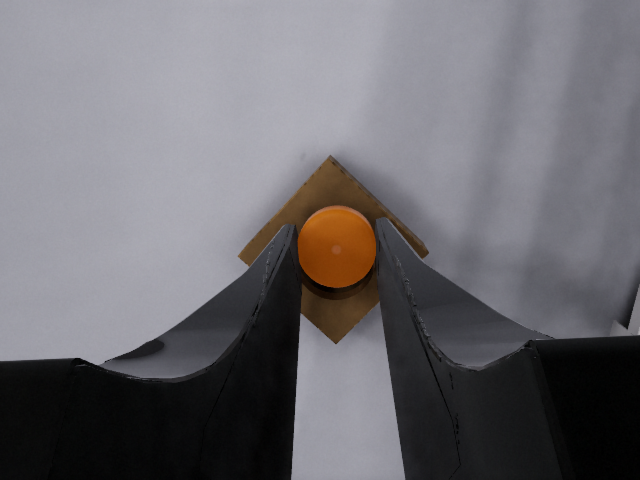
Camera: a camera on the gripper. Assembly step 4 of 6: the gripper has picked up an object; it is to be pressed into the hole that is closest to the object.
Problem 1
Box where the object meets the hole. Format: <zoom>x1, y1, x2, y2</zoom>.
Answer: <zoom>250, 110, 470, 330</zoom>
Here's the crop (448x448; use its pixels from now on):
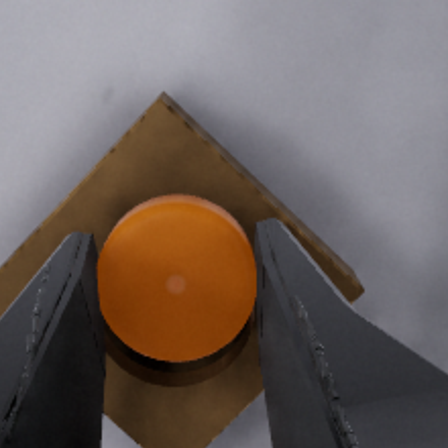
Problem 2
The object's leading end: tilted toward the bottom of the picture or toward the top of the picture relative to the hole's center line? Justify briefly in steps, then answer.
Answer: Leading end at [177, 271]
10 mm back along its center line: [175, 283]
If it were straight, that would be at [176, 288]
The difference has a component of 5.3 px toward the top of the picture
At about 7.6 px/mm, that's 5.3 / 7.6 = 0.7 mm
Its tail end leans asin(0.7 / 10) = 4° that way, so its leading end points toward the bottom of the picture
Answer: down
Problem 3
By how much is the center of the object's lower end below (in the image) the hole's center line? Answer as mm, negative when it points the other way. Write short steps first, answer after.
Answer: Leading end at [177, 271], hole at [173, 309]
Gap along the axis ≈ 4.7 mm
Pushed straight in, it lands at [178, 263]
Its miss has a component of 45.7 px toward the top of the picture
Scale that way ≈ 6.9 px/mm
Offset = 45.7 / 6.9 = 6.6 mm
Answer: -6.6
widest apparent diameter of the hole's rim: 162 px
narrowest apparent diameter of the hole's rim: 156 px
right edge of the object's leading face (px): [255, 272]
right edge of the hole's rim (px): [254, 310]
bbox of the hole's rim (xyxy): [92, 230, 254, 386]
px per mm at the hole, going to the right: 7.1
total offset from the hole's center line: 6.7 mm
